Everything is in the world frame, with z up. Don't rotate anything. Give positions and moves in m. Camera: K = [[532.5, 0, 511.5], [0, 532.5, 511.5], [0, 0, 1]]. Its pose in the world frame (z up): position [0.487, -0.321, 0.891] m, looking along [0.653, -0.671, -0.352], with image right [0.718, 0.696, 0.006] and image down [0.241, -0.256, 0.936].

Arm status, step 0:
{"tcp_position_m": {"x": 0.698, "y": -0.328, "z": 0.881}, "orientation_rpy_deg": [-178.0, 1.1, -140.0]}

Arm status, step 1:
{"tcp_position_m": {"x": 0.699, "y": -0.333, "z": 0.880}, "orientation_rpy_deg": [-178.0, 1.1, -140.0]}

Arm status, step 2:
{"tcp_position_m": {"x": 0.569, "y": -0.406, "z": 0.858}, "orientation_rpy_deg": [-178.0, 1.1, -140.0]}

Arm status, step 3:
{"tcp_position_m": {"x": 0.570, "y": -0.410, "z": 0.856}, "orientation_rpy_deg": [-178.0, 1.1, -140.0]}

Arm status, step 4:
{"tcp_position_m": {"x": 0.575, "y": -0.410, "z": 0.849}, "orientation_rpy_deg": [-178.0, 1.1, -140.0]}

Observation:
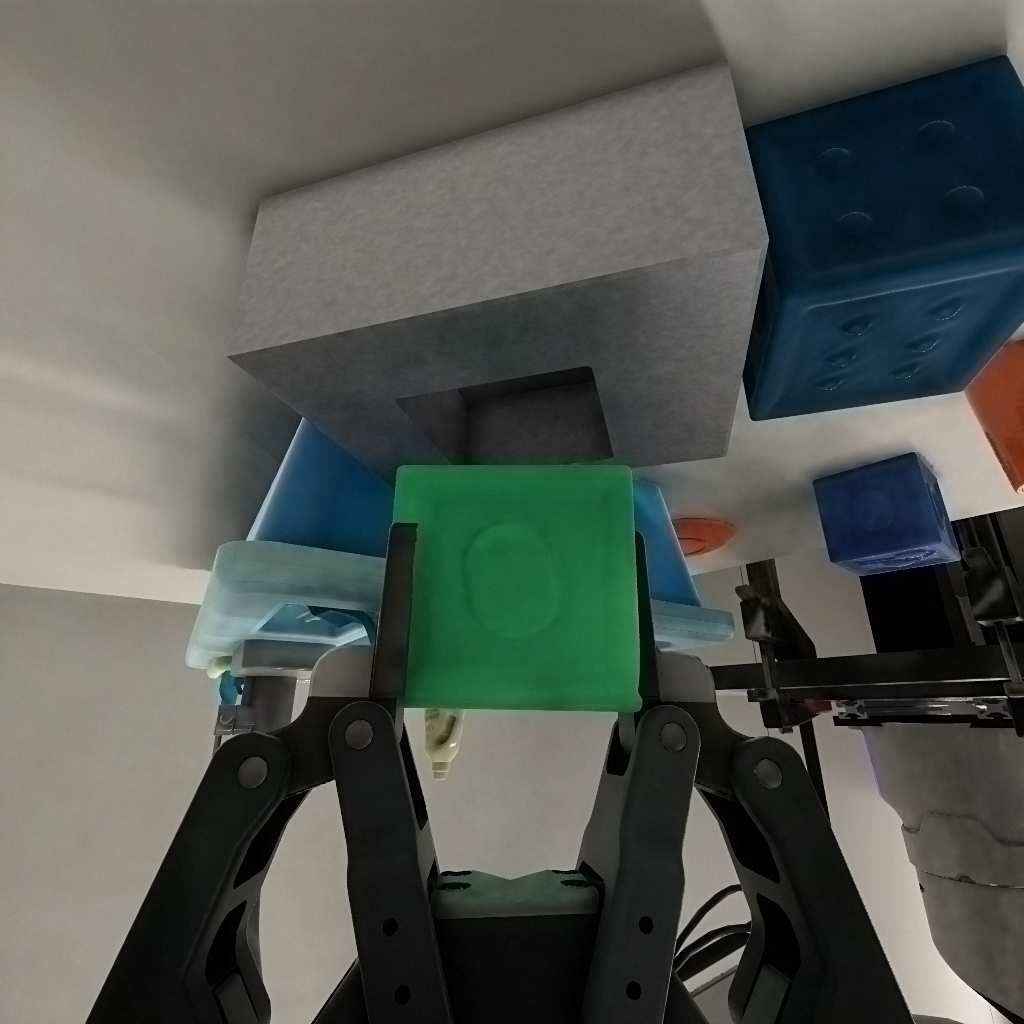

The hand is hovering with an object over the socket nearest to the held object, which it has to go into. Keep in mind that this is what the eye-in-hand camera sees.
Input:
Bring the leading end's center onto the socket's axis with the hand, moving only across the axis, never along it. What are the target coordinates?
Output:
{"x": 0.581, "y": -0.416, "z": 0.849}

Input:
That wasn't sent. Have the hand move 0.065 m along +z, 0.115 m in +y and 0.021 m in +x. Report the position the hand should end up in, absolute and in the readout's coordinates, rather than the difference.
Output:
{"x": 0.596, "y": -0.295, "z": 0.914}
